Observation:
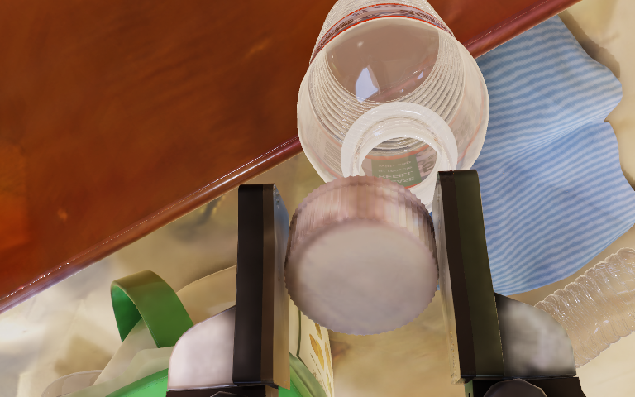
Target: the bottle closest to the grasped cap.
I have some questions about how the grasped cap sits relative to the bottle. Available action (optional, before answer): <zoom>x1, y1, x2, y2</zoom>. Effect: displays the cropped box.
<zoom>190, 0, 540, 350</zoom>
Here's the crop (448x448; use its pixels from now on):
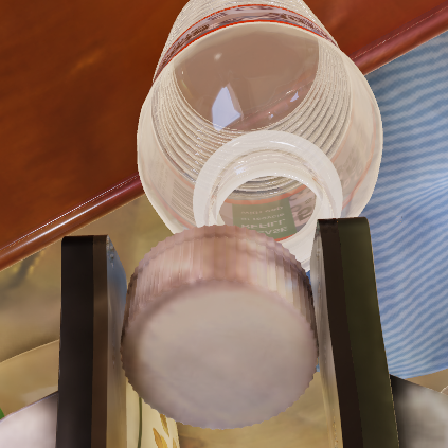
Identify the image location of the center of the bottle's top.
(271, 227)
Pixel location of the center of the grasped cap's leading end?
(218, 302)
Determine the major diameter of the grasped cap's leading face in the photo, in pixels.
185 px
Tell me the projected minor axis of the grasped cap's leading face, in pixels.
150 px
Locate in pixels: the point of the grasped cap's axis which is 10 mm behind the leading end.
(218, 340)
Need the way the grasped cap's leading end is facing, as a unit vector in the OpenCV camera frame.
[0.06, -0.53, 0.85]
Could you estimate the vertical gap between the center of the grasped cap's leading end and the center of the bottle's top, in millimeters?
31.1 mm
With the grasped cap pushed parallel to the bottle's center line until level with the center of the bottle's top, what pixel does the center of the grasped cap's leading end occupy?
(218, 231)
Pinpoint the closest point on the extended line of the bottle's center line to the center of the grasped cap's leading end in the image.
(283, 298)
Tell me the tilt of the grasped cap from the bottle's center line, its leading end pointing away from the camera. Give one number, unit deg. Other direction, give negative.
-8
